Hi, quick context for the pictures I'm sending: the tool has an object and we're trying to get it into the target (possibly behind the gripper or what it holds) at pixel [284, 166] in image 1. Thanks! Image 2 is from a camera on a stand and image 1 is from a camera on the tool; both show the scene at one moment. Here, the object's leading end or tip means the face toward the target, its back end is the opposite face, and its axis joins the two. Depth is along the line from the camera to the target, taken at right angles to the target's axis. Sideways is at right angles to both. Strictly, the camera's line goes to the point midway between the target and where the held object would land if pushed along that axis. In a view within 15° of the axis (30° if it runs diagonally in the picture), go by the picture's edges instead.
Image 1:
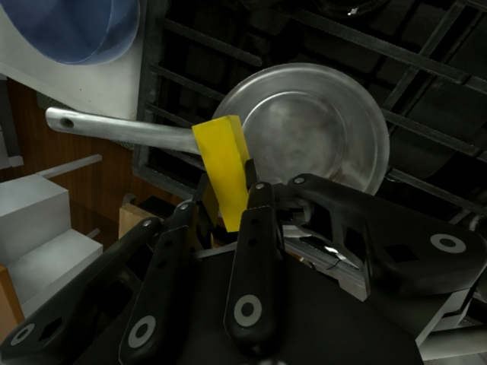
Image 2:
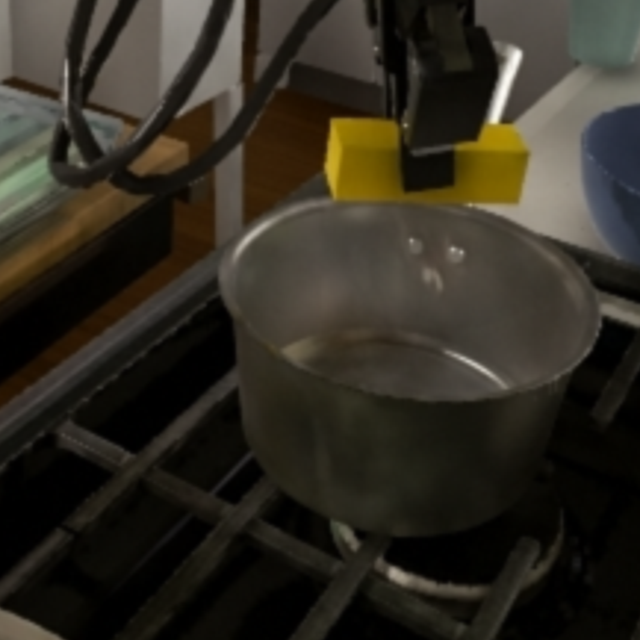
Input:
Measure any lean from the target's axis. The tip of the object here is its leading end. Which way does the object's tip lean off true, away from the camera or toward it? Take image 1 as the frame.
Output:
Away
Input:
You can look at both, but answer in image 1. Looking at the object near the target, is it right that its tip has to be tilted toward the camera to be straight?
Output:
Yes
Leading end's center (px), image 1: (237, 170)
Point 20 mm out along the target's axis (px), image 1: (283, 173)
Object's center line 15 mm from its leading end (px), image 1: (232, 176)
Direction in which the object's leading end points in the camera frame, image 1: [0.21, -0.34, 0.92]
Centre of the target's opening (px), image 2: (405, 280)
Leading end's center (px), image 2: (420, 187)
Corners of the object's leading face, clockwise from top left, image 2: (324, 169), (502, 175), (519, 205), (333, 200)
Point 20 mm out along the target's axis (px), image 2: (410, 238)
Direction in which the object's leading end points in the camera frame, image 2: [-0.08, 0.89, 0.44]
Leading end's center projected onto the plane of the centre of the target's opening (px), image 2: (414, 236)
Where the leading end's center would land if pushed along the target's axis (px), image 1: (244, 161)
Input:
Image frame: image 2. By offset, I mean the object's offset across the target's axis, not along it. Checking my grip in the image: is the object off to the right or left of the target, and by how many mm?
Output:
Right, 1 mm
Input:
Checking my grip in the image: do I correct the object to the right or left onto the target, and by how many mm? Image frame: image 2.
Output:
Left, 1 mm
